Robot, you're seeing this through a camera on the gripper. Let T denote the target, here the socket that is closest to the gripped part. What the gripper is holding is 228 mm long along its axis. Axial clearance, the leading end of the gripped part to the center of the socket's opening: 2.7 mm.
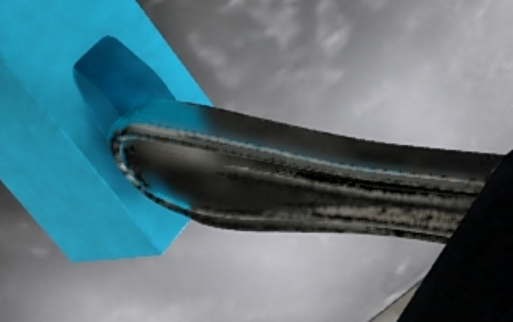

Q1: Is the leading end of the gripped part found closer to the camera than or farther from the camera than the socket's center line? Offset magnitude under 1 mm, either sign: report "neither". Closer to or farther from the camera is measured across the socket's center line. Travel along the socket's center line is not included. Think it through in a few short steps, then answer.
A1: Leading end at (134, 157), socket at (138, 112)
Gap along the axis ≈ 2.7 mm
Pushed straight in, it lands at (125, 159)
Its miss has a component of 23.5 px closer to the camera
Scale that way ≈ 5.13 px/mm
Offset = 23.5 / 5.13 = 4.6 mm
Final answer: closer
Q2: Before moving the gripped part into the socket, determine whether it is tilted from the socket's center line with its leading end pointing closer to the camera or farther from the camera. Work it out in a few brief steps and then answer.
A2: Leading end at (134, 157)
50 mm back along its center line: (322, 180)
If it were straight, that would be at (361, 109)
The difference has a component of 46.9 px closer to the camera
At about 5.74 px/mm, that's 46.9 / 5.74 = 8.2 mm
Its tail end leans asin(8.2 / 50) = 9° that way, so its leading end points farther from the camera
Final answer: farther
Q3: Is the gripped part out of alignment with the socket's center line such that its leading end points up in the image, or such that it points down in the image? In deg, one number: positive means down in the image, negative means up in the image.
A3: -8
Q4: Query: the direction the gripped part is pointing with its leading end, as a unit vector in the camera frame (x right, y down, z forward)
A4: [-0.59, -0.02, 0.81]
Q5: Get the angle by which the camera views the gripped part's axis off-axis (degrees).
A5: 26°
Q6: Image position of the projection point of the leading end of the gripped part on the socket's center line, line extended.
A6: (147, 110)
